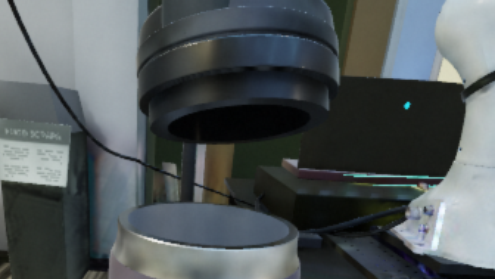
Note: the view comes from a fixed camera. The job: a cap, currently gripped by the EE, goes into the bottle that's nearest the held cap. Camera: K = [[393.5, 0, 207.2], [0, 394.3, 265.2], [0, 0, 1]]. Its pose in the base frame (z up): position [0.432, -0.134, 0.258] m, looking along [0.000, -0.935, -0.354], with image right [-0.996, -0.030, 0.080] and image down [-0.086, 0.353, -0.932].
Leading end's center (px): (237, 126)
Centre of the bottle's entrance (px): (208, 220)
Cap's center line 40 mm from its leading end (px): (233, 19)
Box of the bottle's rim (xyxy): [126, 203, 289, 246]
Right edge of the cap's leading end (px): (325, 120)
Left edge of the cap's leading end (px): (151, 131)
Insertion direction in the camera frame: [-0.08, 0.93, 0.35]
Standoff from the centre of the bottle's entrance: 40 mm
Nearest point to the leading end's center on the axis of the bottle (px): (216, 124)
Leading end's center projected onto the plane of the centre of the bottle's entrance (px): (228, 223)
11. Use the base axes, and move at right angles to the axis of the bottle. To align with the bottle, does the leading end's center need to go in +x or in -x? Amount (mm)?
+x, 8 mm
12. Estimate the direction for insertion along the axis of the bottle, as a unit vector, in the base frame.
[0.00, 0.00, -1.00]
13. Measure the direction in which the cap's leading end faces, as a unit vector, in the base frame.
[-0.14, 0.25, -0.96]
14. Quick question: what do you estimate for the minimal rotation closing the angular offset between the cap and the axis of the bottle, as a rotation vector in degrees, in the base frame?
[-15, -8, 0]
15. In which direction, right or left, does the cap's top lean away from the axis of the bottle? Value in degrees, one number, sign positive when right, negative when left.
-8
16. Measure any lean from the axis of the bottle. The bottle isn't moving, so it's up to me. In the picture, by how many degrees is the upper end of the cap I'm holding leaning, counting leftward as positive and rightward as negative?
8°
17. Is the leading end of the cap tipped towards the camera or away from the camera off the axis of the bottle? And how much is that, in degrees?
Towards, 15°
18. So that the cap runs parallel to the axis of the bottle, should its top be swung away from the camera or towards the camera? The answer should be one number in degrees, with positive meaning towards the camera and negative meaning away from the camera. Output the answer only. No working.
15
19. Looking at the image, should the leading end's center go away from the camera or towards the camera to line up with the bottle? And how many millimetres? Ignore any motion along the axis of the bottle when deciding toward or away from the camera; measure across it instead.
Hard to tell from this view: probably between 4 mm towards and 7 mm away. I'd look again from closer, or from another side.
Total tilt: 17°
